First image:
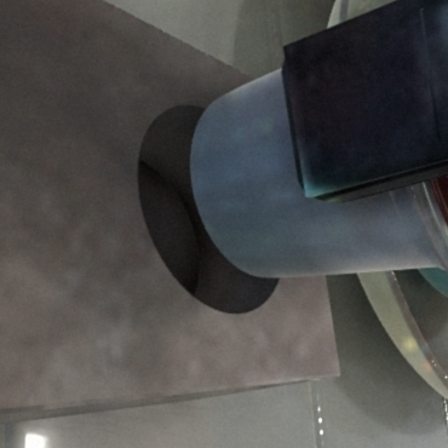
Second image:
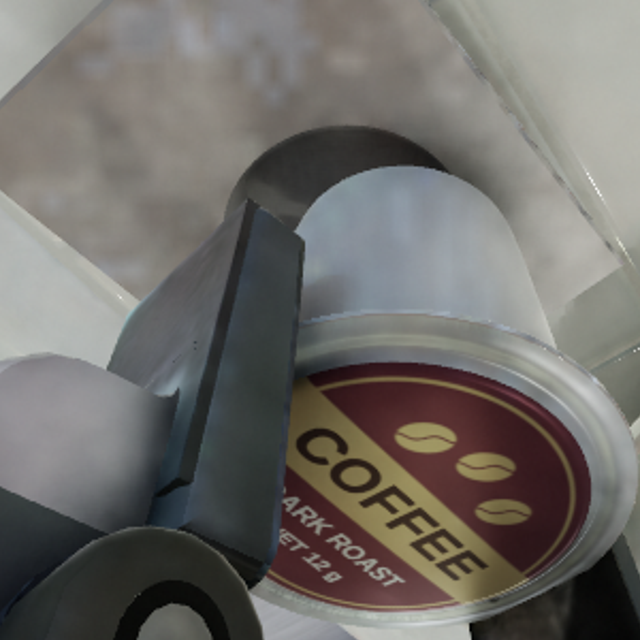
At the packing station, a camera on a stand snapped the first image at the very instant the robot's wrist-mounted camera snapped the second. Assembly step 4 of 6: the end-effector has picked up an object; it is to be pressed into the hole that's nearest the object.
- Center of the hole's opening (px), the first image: [220, 209]
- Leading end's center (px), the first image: [251, 187]
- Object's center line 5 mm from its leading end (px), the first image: [271, 183]
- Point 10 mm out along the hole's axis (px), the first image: [261, 194]
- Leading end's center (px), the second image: [404, 262]
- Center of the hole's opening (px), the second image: [348, 242]
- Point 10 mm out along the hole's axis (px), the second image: [348, 274]
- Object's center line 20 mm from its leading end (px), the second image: [402, 342]
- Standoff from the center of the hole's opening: 2.1 mm
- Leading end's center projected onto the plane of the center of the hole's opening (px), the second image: [403, 255]
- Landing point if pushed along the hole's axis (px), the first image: [243, 190]
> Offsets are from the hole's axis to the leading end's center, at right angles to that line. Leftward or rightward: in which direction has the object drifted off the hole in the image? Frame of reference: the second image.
Rightward
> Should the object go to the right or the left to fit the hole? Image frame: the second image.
It should go to the left.
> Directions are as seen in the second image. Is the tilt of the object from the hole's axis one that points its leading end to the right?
Yes
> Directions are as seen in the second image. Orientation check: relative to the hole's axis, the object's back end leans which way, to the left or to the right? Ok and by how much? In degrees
5.1 degrees left
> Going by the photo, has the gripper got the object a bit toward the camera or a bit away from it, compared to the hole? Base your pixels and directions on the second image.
A bit away from the camera, 3.4 mm.
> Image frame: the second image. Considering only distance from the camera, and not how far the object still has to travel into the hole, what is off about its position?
It is too far from the camera
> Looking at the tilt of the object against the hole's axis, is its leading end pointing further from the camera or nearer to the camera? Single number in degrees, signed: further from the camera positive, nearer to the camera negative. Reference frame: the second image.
-3.2
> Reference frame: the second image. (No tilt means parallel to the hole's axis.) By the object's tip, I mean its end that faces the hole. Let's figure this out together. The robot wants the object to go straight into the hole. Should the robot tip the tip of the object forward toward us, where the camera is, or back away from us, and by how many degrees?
Back away from us, 3.2 degrees.
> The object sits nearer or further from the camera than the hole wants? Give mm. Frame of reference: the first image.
Further, 9.5 mm.
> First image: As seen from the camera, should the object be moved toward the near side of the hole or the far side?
near
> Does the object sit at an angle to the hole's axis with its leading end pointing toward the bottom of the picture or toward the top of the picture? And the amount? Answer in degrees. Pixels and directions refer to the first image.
5.4 degrees up
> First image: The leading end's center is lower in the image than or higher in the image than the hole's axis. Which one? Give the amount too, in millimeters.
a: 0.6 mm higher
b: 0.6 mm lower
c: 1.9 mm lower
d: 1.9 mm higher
d
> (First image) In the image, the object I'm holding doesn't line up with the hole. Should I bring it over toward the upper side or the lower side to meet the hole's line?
lower
